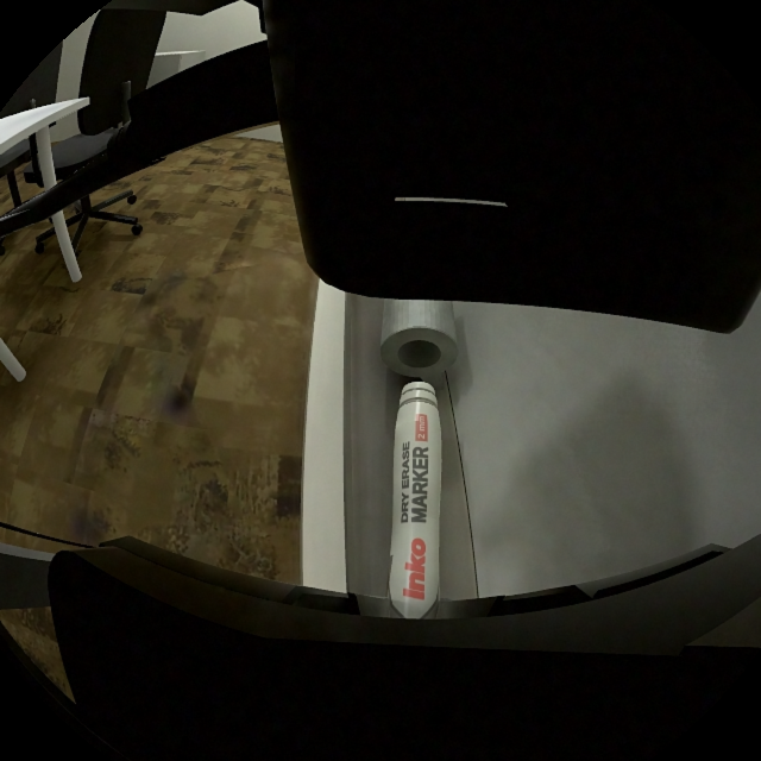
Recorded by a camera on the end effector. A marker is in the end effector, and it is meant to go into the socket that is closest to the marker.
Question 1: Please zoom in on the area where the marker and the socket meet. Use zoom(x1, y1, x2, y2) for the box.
zoom(250, 240, 560, 550)
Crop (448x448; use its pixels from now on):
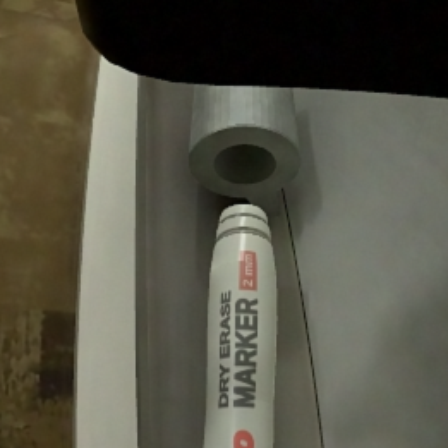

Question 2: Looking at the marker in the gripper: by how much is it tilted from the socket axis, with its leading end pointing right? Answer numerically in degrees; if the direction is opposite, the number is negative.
0

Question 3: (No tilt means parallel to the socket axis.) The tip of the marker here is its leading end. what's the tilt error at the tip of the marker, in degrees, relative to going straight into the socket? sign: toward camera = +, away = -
-4°

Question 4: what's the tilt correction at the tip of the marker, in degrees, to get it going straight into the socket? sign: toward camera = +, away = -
+4°
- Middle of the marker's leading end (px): [243, 218]
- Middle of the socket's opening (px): [244, 165]
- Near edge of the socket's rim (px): [244, 144]
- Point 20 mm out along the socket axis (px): [245, 221]
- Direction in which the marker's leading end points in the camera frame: [0.07, -0.77, 0.63]
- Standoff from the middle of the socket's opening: 19.5 mm
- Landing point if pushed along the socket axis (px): [243, 163]
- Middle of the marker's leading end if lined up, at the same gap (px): [245, 219]
